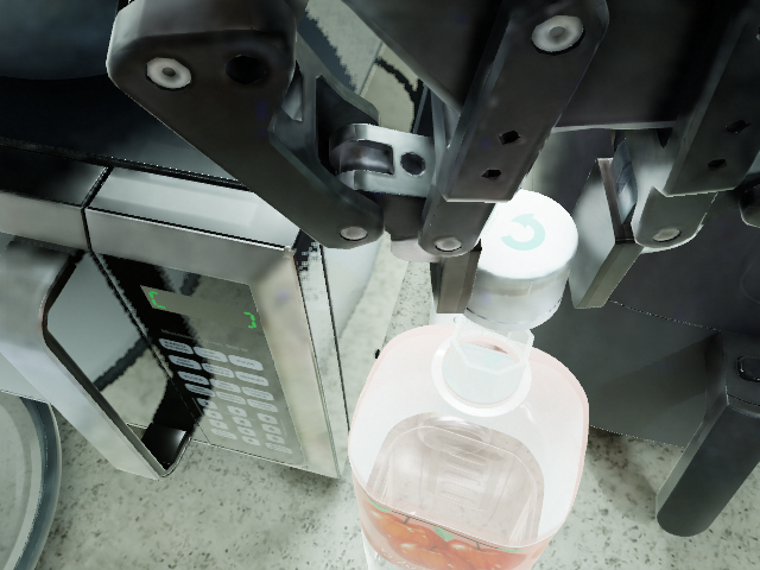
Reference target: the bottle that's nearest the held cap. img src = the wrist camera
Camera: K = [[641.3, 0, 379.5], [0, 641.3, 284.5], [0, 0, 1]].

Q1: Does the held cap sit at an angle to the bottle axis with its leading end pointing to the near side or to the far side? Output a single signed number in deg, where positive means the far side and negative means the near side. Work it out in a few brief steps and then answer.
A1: If it were straight, the held cap would be seen about 37° from end-on
It's seen about 36° from end-on
Its tail end leans 37 - 36 = 1° to the near side, so its leading end points to the far side
=> 1
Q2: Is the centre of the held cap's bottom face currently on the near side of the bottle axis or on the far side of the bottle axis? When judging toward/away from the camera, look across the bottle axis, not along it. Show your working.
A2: Leading end at (504, 285), bottle at (492, 338)
Gap along the axis ≈ 25.5 mm
Pushed straight on, it lands at (492, 333)
Its miss has a component of 4.5 px to the far side
Scale that way ≈ 2.79 px/mm
Offset = 4.5 / 2.79 = 1.6 mm
=> Far side
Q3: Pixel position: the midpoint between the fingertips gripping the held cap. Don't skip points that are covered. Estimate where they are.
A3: (513, 276)
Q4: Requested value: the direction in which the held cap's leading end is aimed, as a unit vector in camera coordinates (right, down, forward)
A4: [0.04, 0.58, 0.82]
